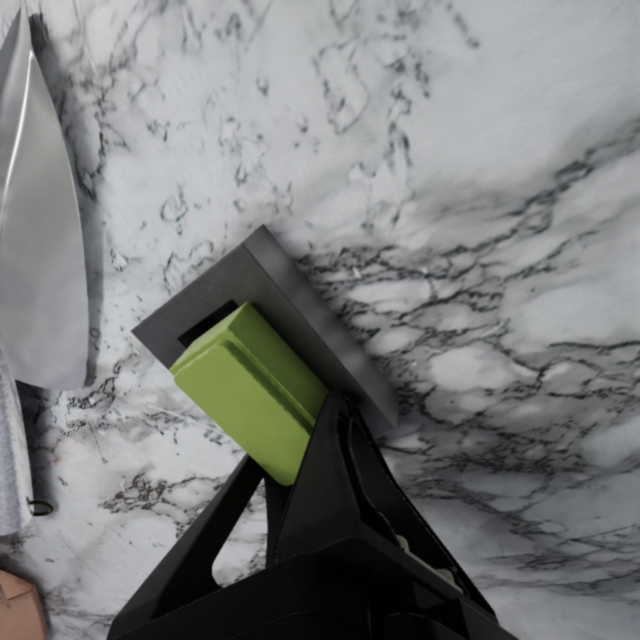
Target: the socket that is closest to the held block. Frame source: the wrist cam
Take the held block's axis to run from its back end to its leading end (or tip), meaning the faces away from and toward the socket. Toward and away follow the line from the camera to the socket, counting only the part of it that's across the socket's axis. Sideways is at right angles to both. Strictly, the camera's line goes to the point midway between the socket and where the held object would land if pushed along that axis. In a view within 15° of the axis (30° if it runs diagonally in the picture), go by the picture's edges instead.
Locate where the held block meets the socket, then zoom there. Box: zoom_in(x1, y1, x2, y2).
zoom_in(0, 200, 390, 590)
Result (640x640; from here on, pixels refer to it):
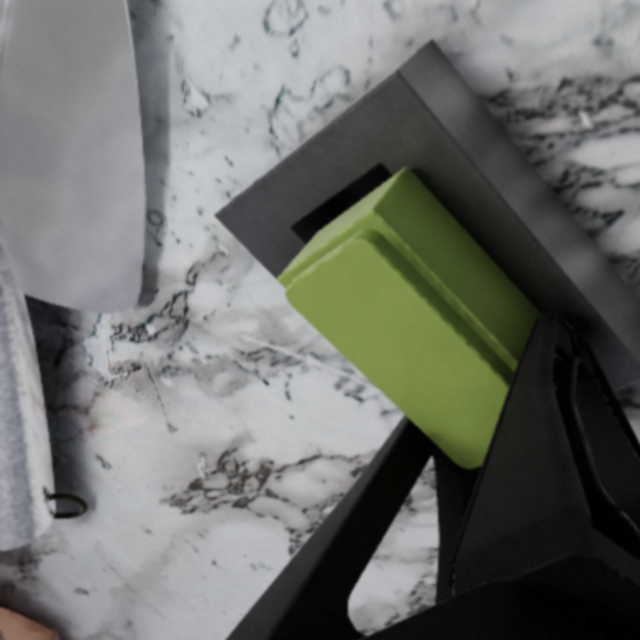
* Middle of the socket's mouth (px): (423, 294)
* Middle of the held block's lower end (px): (452, 297)
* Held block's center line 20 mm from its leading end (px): (423, 355)
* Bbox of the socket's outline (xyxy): [289, 161, 554, 404]
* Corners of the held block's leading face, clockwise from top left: (316, 232), (407, 165), (585, 361), (489, 406)
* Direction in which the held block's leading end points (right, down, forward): [0.21, -0.49, 0.85]
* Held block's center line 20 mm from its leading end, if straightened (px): (423, 354)
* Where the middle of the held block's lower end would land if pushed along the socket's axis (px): (454, 293)
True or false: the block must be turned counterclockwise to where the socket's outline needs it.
False
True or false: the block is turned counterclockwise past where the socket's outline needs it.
True
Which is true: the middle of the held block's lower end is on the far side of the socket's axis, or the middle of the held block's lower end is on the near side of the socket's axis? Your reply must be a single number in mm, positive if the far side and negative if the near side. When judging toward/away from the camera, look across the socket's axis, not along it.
-5
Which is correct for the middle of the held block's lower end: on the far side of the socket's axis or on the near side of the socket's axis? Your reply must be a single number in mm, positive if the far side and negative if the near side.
-5
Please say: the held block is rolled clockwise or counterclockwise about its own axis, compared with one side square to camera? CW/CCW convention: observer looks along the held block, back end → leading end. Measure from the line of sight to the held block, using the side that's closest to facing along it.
Clockwise
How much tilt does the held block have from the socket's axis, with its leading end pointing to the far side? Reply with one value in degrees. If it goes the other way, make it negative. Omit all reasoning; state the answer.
0
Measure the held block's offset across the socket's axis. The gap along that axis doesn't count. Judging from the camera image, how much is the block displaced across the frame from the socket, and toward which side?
6 mm toward the right
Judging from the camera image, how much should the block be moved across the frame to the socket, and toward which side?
6 mm toward the left
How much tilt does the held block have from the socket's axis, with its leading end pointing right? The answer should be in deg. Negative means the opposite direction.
0
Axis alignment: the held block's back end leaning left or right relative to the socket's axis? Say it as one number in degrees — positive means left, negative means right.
0
